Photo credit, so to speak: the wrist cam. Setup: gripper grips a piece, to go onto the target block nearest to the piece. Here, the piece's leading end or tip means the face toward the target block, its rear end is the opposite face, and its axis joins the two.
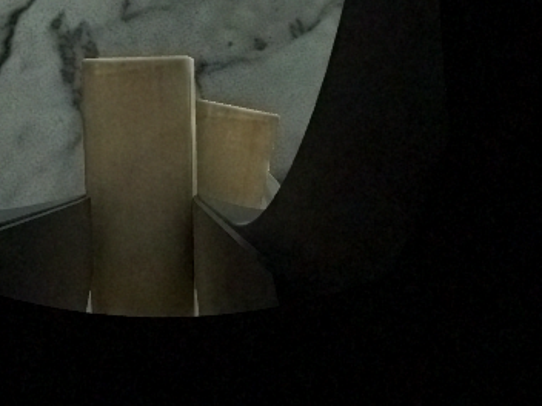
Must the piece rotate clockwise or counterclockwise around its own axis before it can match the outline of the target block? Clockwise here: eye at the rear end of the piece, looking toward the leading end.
clockwise
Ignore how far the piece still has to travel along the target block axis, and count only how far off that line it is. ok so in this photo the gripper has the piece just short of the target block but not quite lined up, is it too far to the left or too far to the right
too far to the left
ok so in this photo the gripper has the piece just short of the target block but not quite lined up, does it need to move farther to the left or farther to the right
farther to the right
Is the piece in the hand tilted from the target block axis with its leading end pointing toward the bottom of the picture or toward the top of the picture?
up
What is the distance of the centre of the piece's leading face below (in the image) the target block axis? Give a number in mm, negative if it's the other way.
-9
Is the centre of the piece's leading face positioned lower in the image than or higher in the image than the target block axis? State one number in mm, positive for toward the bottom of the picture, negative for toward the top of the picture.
-9
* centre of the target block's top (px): x=208, y=236
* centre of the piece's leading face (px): x=148, y=210
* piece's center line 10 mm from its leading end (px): x=141, y=220
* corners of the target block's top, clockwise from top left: x=195, y=96, x=281, y=114, x=220, y=369, x=134, y=348
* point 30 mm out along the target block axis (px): x=201, y=252
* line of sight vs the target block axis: 7°
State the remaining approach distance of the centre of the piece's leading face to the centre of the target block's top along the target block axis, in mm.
Unclear when looking along the axis: probably 16 to 33 mm. A side view would settle it.
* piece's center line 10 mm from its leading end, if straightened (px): x=141, y=213
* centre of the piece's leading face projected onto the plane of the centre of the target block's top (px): x=159, y=206
